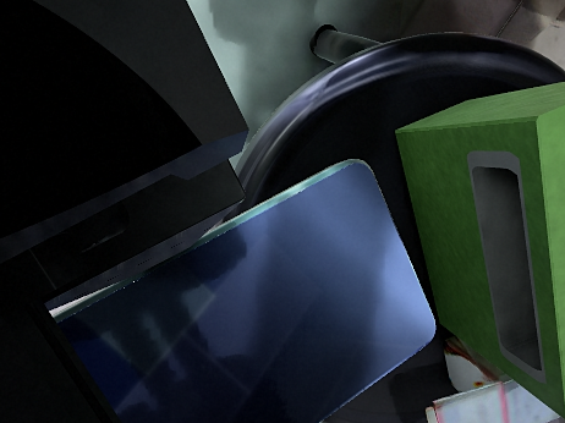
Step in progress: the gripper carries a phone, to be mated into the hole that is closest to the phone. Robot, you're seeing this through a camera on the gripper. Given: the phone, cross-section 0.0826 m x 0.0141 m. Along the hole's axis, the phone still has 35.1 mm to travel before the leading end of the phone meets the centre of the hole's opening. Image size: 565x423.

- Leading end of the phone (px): (395, 246)
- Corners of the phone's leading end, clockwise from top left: (350, 165), (370, 159), (440, 327), (416, 318)
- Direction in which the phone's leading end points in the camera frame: [0.86, -0.48, 0.20]
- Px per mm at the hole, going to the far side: 1.7
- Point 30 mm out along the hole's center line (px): (436, 301)
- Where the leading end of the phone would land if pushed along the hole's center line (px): (476, 213)
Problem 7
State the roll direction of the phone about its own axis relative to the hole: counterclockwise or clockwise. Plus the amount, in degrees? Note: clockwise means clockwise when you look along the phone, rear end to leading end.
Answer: Counterclockwise, 8°
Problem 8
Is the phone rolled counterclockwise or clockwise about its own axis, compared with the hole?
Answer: Counterclockwise
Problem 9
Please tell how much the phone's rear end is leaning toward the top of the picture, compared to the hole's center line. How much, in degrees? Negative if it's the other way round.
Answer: -10
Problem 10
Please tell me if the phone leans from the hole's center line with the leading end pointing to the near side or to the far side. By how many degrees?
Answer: Far side, 11°
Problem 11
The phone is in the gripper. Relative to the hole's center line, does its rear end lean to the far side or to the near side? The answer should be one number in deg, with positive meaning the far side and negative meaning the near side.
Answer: -11
